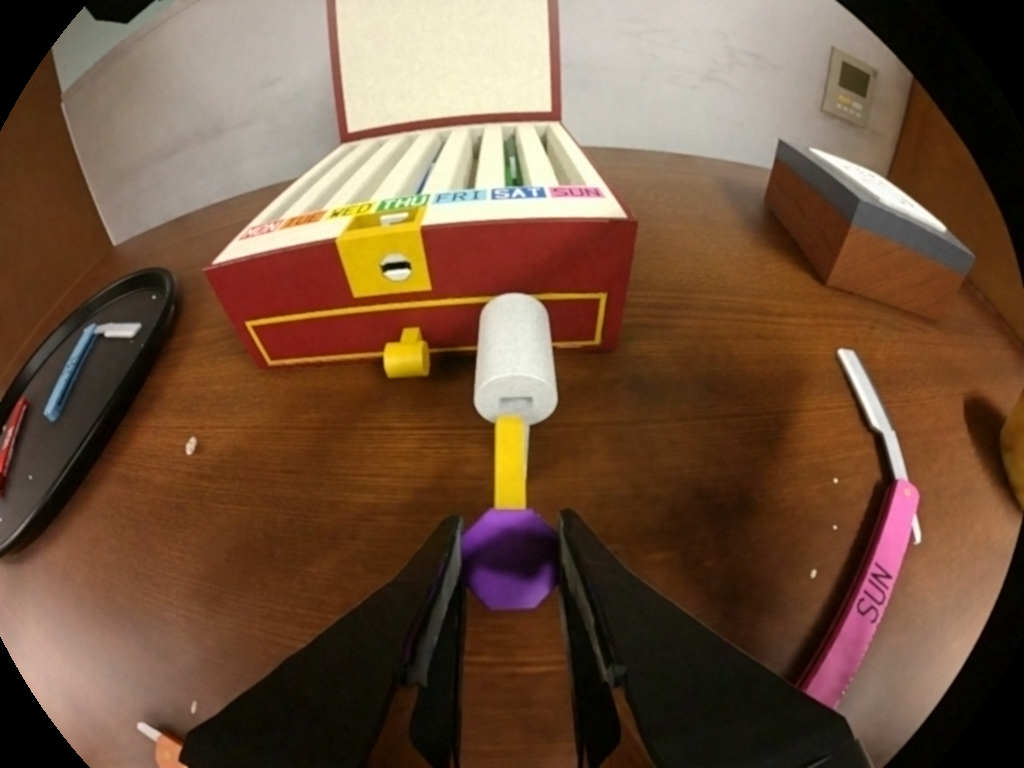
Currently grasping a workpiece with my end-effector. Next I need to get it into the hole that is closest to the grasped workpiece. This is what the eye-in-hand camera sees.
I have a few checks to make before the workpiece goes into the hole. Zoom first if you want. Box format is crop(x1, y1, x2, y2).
crop(420, 350, 590, 520)
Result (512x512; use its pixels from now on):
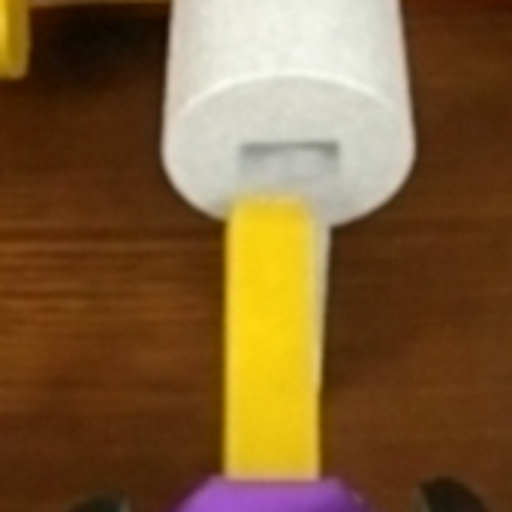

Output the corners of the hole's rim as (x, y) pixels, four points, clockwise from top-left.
(234, 143), (341, 140), (340, 174), (237, 177)

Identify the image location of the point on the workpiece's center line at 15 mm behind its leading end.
(270, 350)

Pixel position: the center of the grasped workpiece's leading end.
(269, 199)

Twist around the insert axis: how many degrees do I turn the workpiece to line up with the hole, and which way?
8°, counterclockwise

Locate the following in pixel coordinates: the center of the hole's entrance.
(288, 159)

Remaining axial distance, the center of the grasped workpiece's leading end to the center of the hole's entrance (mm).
4.9 mm

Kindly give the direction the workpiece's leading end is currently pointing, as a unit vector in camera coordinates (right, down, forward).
[-0.01, -0.88, 0.47]

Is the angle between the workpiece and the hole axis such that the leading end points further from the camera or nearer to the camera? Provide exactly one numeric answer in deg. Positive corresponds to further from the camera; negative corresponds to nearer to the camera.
-13

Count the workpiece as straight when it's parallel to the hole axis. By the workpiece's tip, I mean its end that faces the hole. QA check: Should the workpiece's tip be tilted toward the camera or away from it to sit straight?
The tip should be tilted 13° away from the camera.

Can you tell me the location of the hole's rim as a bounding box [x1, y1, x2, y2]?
[234, 140, 341, 177]

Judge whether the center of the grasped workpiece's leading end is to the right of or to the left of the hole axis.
left

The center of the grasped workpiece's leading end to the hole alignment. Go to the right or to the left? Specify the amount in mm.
right, 1.9 mm

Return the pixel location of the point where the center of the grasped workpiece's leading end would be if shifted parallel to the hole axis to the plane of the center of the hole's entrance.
(269, 159)
